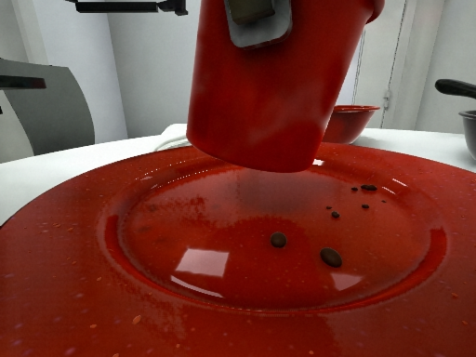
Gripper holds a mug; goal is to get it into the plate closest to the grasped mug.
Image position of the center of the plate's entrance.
(250, 176)
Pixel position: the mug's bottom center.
(249, 148)
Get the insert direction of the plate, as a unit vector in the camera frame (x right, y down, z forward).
[0.02, 0.94, 0.34]
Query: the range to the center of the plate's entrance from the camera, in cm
15.4 cm
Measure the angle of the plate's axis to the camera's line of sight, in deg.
70.8 degrees
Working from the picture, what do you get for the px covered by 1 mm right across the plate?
1.5
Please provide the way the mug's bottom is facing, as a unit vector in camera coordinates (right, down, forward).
[-0.21, 0.90, 0.38]
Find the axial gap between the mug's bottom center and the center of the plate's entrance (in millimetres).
19.0 mm
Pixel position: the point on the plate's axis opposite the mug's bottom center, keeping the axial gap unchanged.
(250, 148)
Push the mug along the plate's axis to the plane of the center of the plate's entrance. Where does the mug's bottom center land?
(249, 176)
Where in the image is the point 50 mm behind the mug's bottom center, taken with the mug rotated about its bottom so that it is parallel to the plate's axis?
(249, 61)
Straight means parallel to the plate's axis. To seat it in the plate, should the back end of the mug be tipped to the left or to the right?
left
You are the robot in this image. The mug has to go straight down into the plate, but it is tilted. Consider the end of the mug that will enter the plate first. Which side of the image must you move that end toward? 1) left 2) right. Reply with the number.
2
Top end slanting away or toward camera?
toward
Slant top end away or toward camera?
away
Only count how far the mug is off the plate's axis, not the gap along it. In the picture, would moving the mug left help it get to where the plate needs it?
No
